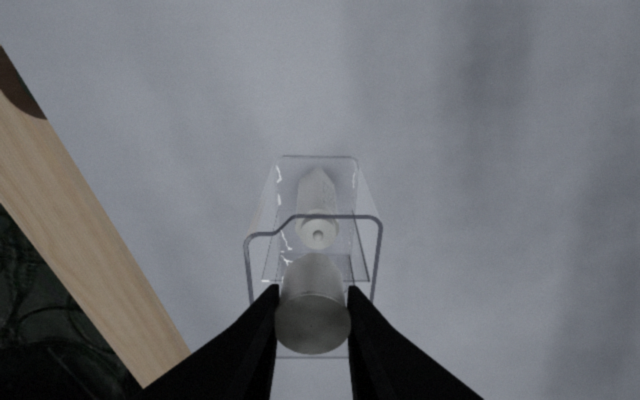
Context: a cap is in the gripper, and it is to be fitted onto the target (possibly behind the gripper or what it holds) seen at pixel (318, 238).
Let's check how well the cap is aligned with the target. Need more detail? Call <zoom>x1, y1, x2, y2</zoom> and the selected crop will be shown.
<zoom>260, 180, 410, 330</zoom>
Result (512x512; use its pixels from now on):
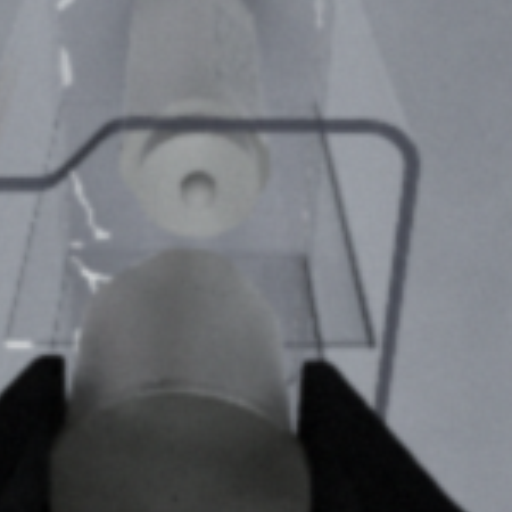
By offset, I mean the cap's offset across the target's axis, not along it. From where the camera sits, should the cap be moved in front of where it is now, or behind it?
behind
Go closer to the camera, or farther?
Farther.
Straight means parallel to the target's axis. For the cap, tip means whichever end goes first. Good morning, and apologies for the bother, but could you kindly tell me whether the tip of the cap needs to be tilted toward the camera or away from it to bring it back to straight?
Toward
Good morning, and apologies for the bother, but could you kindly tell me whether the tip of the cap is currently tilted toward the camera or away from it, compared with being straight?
Away
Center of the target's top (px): (198, 200)
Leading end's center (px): (180, 332)
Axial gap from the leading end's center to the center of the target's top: 33 mm
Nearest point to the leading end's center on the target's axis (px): (199, 353)
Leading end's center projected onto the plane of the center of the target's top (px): (182, 182)
